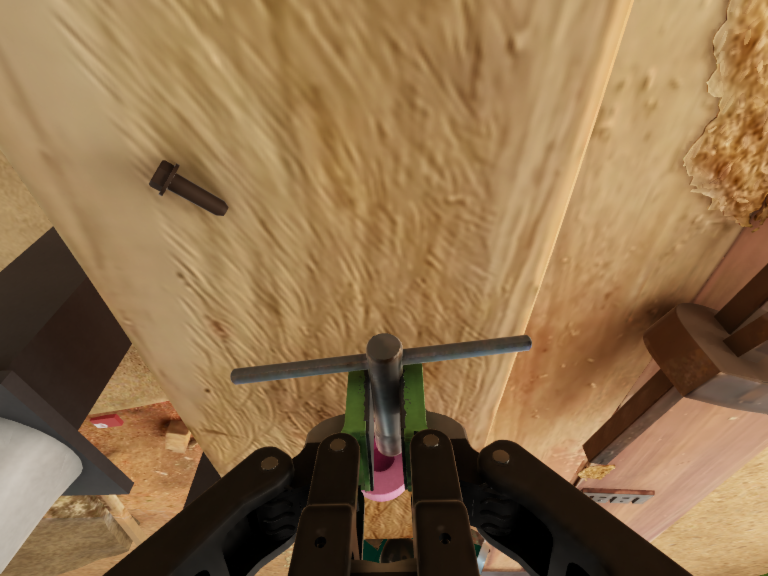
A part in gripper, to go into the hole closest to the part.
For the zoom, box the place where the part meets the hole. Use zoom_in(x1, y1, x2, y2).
zoom_in(320, 380, 460, 520)
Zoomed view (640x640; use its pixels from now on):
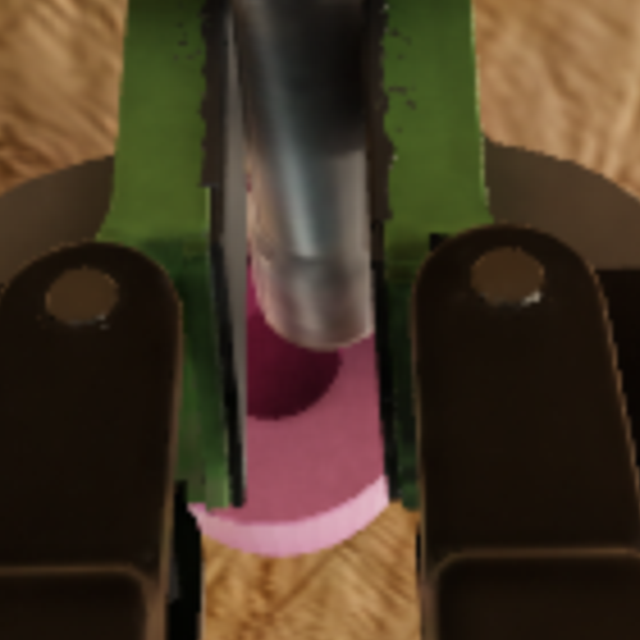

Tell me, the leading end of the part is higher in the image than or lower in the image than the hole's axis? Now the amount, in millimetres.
higher, 4.9 mm

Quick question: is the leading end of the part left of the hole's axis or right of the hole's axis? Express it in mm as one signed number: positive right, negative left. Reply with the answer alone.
5.7

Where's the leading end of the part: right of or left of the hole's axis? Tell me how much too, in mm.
right, 5.7 mm

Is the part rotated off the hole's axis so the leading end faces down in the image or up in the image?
down

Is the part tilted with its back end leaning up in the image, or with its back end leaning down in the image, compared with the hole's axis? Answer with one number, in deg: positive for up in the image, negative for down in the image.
12

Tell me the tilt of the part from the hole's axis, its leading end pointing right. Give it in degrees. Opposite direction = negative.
1
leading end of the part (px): [324, 284]
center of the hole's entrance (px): [271, 339]
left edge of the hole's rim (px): [197, 340]
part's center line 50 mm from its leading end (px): [305, 34]
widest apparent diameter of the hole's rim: 157 px
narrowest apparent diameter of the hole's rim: 146 px
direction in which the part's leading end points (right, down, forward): [0.05, 0.71, 0.71]
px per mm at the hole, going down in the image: 10.1

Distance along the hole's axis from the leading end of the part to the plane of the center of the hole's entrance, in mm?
Can't tell exactly when looking along the axis: about 0 to 9 mm. A look from the side would help.
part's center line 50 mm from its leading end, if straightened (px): [319, 149]
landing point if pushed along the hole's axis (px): [325, 290]
